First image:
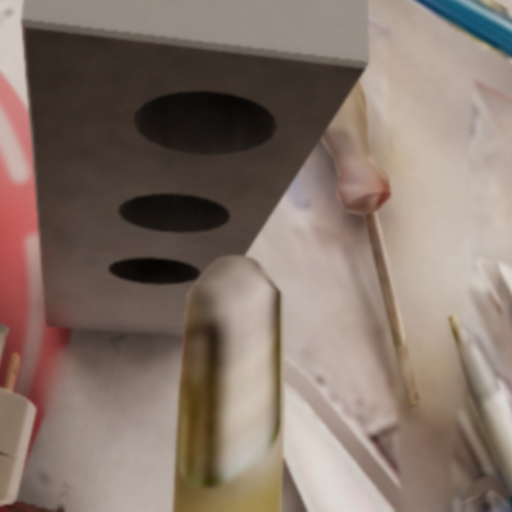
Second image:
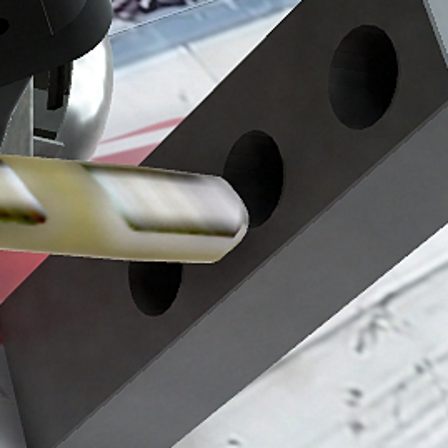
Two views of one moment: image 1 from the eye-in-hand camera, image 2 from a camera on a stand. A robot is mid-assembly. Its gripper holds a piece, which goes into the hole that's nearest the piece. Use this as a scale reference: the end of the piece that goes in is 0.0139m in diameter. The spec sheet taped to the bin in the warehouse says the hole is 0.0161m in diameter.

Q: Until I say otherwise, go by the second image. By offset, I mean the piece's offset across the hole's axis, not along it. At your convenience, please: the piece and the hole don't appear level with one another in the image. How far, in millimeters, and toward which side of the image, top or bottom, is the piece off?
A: Toward the bottom, 7 mm

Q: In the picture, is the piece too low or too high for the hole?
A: It's too low in the picture.

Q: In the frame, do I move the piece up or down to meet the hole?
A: up

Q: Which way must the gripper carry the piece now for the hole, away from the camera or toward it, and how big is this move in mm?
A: Away from the camera, 6 mm.
